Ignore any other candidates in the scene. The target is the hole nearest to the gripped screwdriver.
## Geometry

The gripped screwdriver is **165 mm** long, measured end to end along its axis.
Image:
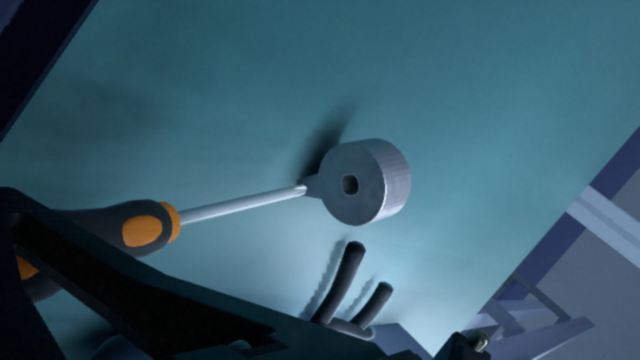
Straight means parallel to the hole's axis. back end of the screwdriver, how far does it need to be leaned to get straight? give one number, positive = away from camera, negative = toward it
+11°
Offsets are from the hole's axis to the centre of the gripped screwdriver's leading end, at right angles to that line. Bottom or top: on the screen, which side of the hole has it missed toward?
top
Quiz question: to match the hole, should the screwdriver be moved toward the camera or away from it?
Toward it
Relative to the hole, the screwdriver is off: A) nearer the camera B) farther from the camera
B
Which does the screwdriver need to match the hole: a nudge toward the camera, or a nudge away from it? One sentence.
It needs a nudge toward the camera.
